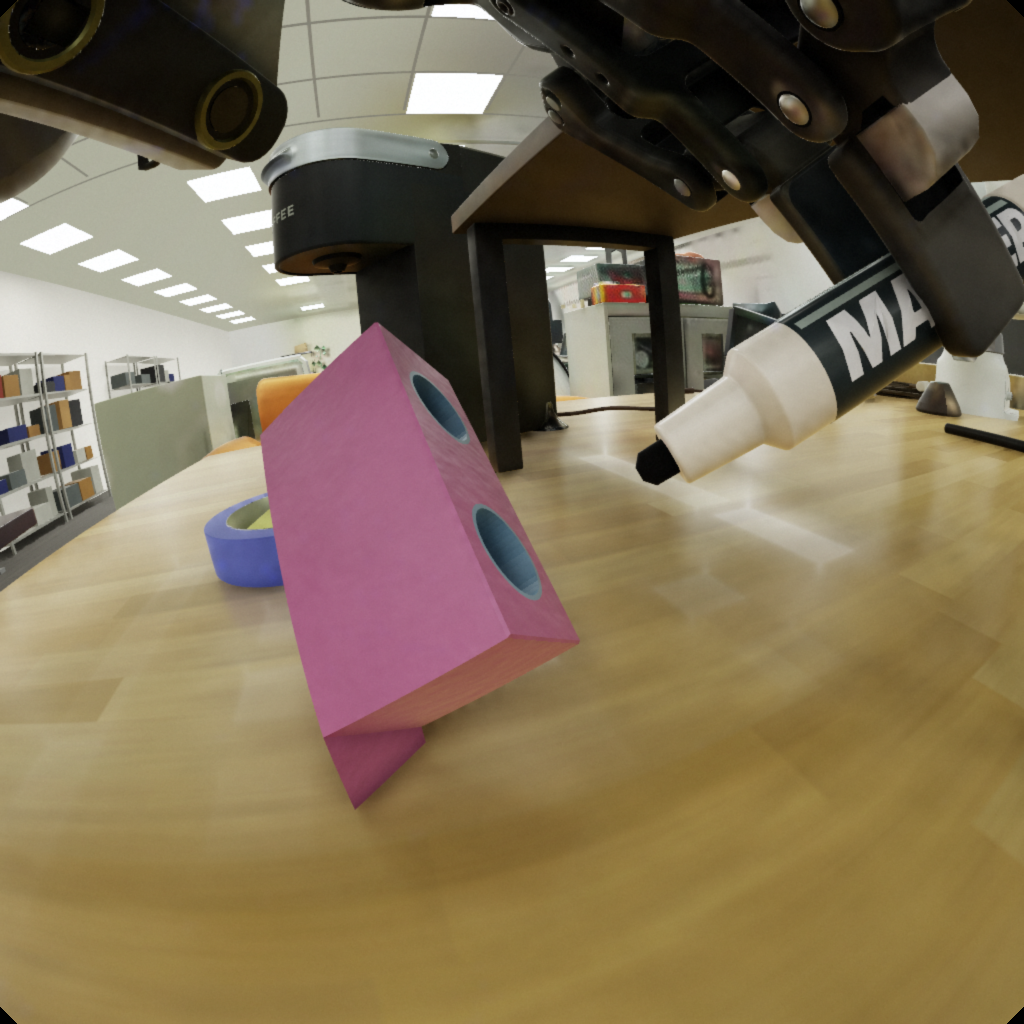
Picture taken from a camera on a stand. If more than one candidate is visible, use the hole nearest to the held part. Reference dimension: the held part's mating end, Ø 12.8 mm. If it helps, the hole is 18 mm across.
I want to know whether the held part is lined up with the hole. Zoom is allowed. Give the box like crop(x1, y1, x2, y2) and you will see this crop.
crop(420, 200, 930, 710)
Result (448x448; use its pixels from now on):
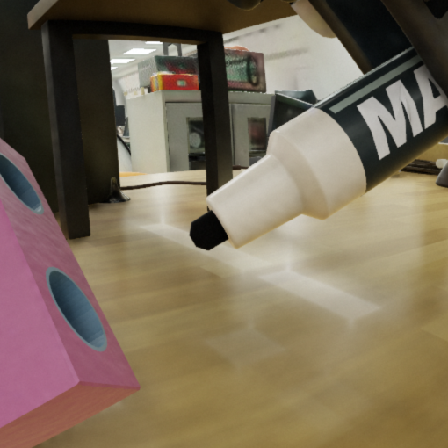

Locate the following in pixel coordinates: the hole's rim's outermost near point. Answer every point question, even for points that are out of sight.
(64, 316)

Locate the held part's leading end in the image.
(192, 241)

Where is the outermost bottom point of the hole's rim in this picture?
(102, 345)

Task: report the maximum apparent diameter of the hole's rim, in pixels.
90 px

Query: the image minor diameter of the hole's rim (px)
28 px

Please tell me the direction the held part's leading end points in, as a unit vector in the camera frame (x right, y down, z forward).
[-0.82, 0.51, 0.26]

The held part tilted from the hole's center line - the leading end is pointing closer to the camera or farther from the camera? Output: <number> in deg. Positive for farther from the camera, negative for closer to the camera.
0

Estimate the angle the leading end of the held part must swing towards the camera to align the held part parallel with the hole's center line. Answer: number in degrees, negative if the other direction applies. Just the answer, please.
0

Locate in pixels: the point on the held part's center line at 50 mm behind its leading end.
(404, 108)

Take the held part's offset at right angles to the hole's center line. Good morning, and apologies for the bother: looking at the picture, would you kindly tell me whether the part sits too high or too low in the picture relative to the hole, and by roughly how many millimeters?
Too low, by 1.6 mm

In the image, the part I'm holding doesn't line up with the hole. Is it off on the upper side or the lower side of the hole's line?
lower

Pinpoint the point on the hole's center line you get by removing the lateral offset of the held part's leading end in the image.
(187, 233)

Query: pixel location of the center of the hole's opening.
(77, 308)

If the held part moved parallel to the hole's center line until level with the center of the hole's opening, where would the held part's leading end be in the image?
(74, 320)

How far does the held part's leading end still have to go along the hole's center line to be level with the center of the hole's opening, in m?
0.0262 m

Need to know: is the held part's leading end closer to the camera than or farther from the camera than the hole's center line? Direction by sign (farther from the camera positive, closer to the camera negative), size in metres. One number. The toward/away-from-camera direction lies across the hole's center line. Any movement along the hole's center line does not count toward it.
-0.0059

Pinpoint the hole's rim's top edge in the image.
(53, 270)

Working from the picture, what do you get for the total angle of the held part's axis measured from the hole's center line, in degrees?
3 deg
